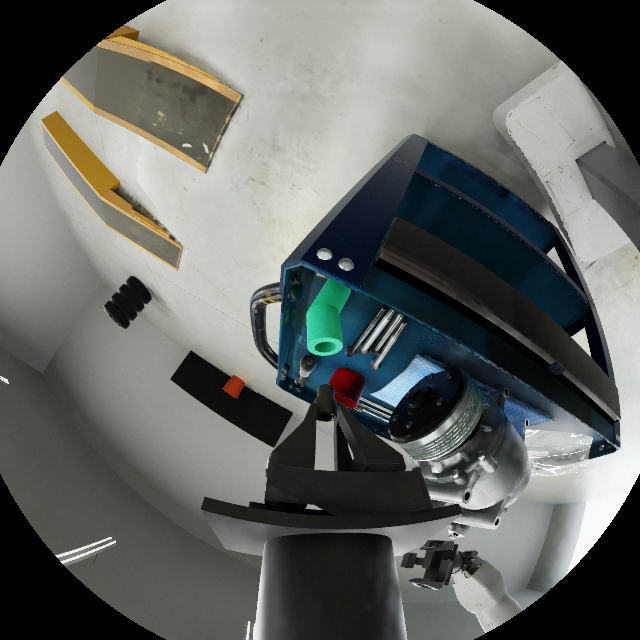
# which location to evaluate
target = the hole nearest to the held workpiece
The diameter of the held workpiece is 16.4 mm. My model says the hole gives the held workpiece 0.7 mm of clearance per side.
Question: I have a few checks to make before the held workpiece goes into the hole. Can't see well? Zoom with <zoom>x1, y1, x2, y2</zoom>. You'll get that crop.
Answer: <zoom>260, 330, 400, 470</zoom>
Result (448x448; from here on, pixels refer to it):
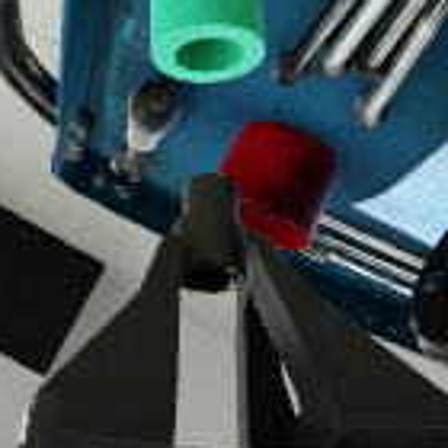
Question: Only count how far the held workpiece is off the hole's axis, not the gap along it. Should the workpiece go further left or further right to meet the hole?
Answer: right
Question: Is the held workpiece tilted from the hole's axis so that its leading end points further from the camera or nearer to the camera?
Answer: further
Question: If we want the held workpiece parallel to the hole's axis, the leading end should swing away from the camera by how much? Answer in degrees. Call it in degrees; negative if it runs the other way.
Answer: -12
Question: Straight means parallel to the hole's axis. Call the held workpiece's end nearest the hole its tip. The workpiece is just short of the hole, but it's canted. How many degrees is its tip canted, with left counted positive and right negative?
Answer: -5°
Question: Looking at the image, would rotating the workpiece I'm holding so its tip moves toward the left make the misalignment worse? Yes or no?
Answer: No
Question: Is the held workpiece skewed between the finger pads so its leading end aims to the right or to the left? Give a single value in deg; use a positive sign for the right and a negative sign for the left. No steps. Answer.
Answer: -1
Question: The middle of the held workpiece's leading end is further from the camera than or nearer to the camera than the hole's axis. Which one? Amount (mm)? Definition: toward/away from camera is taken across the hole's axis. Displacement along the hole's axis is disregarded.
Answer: further, 2 mm
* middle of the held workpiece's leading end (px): [211, 185]
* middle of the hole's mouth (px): [209, 55]
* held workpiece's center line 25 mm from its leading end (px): [208, 280]
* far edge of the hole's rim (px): [210, 72]
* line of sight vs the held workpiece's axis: 58°
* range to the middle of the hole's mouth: 19.9 cm
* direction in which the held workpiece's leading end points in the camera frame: [0.04, -0.67, 0.74]
